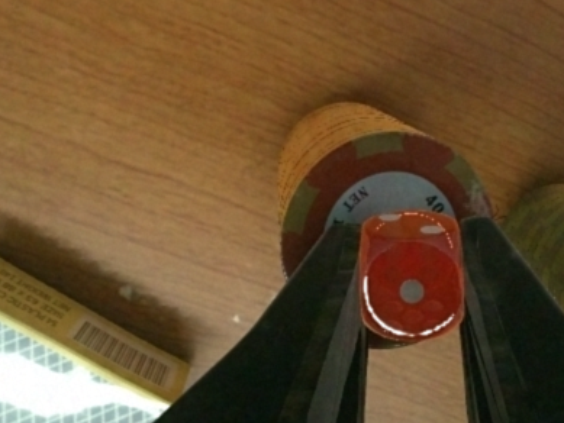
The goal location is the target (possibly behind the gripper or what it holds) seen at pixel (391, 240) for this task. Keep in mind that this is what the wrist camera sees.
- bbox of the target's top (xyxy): [280, 130, 495, 349]
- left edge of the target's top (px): (279, 247)
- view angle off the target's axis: 21 deg
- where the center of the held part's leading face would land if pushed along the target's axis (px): (408, 249)
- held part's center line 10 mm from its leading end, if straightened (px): (425, 273)

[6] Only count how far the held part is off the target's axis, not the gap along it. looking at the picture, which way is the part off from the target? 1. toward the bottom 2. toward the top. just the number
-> 1

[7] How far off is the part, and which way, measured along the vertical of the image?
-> 1.8 mm toward the bottom

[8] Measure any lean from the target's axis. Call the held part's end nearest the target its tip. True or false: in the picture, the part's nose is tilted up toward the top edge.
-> True

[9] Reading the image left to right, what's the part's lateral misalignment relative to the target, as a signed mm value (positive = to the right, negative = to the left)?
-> +3.1 mm

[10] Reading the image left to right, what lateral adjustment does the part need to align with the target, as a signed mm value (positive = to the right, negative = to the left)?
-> -3.1 mm
